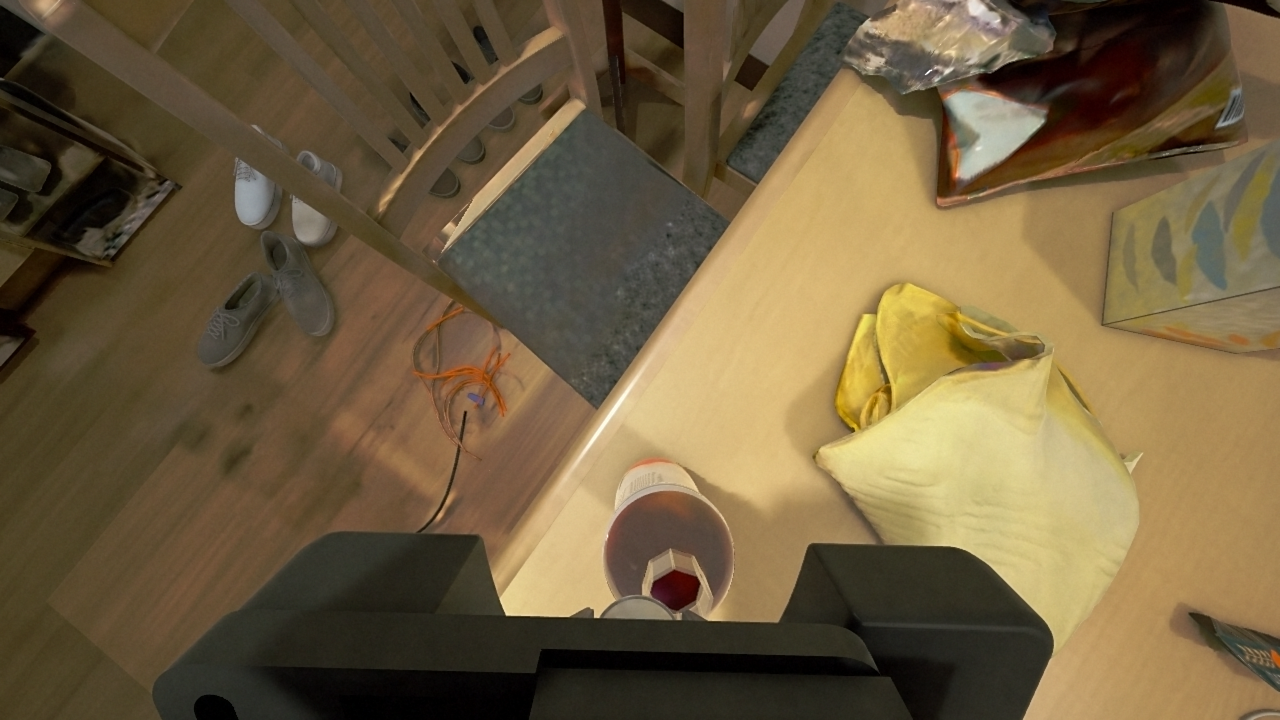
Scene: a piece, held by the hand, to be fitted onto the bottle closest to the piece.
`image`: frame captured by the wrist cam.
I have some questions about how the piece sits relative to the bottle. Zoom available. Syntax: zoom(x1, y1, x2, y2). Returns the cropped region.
zoom(490, 430, 780, 720)
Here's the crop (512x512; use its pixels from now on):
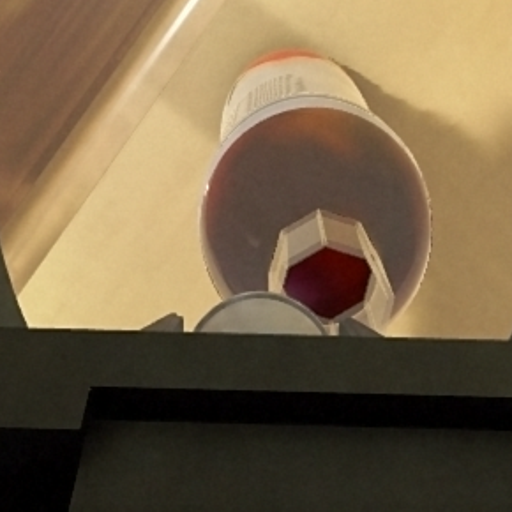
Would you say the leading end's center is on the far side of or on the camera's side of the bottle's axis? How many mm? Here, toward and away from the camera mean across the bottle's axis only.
Far side, 10.5 mm
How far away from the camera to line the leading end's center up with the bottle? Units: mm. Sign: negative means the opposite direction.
-10.5
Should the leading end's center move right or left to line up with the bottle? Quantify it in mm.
Right, 15.5 mm
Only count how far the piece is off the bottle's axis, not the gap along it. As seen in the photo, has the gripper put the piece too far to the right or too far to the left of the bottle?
It has put it too far to the left.
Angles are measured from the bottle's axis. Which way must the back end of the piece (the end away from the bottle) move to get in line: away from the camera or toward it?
Away from the camera
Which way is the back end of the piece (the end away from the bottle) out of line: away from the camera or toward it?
Toward it
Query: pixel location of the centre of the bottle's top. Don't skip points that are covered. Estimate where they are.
(331, 304)
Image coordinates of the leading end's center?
(259, 380)
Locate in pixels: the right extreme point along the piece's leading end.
(340, 373)
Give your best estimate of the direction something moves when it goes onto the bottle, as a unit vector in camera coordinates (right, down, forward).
[0.01, 0.13, 0.99]
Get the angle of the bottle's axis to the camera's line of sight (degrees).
22.5 deg
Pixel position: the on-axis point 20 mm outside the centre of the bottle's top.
(340, 352)
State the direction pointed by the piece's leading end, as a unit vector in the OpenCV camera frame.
[0.00, 0.25, 0.97]
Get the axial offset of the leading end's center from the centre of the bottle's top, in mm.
5.7 mm
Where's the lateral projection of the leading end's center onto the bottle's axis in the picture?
(333, 316)
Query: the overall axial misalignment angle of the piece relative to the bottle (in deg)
7.1 deg
